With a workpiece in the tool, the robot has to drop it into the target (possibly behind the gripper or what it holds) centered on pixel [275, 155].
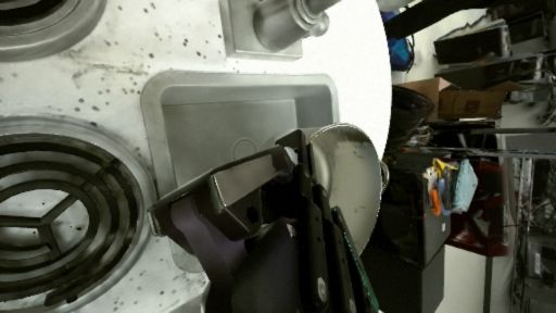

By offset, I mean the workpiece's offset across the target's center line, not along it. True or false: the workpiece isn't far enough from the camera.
True

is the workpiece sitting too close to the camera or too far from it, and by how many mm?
too close to the camera, 10.5 mm

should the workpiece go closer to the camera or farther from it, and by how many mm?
farther from the camera, 10.5 mm

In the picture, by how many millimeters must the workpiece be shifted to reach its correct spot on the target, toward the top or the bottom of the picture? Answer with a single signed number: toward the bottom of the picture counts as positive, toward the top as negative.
-32.4 mm

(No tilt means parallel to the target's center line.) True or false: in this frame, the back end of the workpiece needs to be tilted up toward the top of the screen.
True

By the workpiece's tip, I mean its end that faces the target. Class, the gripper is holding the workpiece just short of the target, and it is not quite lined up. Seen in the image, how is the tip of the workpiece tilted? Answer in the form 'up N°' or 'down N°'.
up 3°
